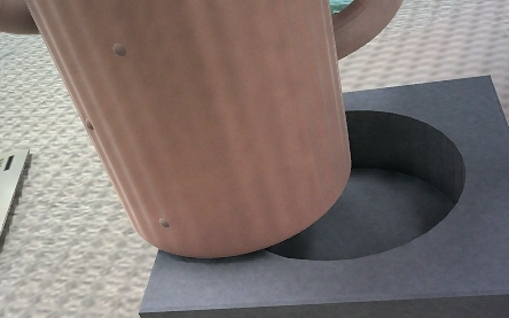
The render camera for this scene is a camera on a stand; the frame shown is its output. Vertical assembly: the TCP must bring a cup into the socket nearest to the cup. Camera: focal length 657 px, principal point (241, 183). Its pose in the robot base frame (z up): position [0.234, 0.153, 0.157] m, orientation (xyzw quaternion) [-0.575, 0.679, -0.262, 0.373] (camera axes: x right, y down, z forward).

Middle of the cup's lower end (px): (238, 181)
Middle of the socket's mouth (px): (337, 175)
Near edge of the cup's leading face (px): (245, 256)
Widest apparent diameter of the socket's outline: 247 px
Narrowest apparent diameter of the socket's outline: 147 px
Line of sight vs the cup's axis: 55°
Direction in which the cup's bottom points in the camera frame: [0.23, 0.79, 0.57]
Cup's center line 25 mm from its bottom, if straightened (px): (221, 117)
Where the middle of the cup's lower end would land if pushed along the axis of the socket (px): (239, 184)

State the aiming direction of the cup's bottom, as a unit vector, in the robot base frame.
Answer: [-0.01, -0.03, -1.00]

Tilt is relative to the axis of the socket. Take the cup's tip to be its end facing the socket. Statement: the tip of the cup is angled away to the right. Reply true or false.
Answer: true

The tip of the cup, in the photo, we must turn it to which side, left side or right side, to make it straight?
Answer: left

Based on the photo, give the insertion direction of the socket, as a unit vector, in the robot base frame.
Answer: [0.00, 0.00, -1.00]

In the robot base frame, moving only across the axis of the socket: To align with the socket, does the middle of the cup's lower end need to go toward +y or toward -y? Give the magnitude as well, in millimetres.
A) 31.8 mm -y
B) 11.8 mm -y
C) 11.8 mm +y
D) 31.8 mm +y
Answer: A

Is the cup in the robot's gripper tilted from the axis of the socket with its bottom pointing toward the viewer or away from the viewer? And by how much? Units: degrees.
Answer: Toward, 1°

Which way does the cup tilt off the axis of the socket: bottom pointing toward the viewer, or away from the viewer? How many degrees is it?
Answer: Toward, 1°

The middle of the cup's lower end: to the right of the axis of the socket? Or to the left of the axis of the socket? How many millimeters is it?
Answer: Left, 31.8 mm

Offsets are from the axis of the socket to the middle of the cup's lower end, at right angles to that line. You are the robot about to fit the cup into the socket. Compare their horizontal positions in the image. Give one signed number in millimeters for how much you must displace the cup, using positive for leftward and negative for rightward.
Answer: -31.8 mm

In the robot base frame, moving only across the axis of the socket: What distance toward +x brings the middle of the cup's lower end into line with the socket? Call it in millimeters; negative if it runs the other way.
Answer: -6.3

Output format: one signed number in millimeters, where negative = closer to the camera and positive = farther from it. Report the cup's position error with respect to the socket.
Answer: 6.5

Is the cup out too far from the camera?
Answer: Yes
